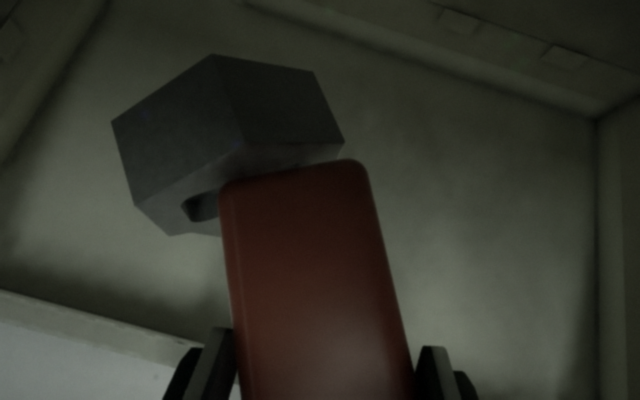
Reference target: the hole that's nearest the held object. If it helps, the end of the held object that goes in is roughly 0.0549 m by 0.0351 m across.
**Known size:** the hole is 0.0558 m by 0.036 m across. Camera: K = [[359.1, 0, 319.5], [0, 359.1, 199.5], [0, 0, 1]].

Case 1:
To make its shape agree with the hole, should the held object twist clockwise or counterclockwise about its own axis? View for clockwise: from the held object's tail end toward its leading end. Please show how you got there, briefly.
Across its leading end, its midline runs from (231, 188) to (353, 165)
Matched to the hole, that would run from (229, 184) to (351, 169)
So it's rolled about 11° counterclockwise
Final answer: clockwise
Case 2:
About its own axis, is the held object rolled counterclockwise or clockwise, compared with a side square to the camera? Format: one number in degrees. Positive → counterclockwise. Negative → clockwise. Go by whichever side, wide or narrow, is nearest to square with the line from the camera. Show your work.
Across its leading end, its midline runs from (231, 188) to (353, 165)
Square to the camera, that would run from (230, 187) to (352, 166)
So it's rolled about 2° counterclockwise
Final answer: +2
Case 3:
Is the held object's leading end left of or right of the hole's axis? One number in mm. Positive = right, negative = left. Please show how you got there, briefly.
Leading end at (292, 177), hole at (250, 193)
Gap along the axis ≈ 5.9 mm
Pushed straight in, it lands at (287, 163)
Its miss has a component of 45.0 px right
Scale that way ≈ 2.43 px/mm
Offset = 45.0 / 2.43 = 18.5 mm
Final answer: +18.5
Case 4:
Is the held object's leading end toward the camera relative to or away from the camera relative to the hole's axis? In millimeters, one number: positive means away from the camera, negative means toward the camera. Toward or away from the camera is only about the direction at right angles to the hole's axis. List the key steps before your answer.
Leading end at (292, 177), hole at (250, 193)
Gap along the axis ≈ 5.9 mm
Pushed straight in, it lands at (287, 163)
Its miss has a component of 15.1 px toward the camera
Scale that way ≈ 0.83 px/mm
Offset = 15.1 / 0.83 = 18.2 mm
Final answer: -18.2
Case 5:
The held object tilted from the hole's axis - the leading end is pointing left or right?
right
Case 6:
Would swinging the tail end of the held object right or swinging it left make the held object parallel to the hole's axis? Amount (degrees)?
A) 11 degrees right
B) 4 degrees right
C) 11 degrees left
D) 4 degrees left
A
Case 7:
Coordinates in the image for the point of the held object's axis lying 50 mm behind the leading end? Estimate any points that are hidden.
(316, 308)
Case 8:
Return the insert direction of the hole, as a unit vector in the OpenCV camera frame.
[-0.38, -0.90, 0.24]
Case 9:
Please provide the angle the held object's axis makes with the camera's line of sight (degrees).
72 degrees
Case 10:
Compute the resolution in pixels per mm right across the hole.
2.3
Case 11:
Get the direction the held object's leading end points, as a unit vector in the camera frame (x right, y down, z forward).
[-0.19, -0.95, 0.24]
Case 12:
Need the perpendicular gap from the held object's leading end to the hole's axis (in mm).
26.0 mm
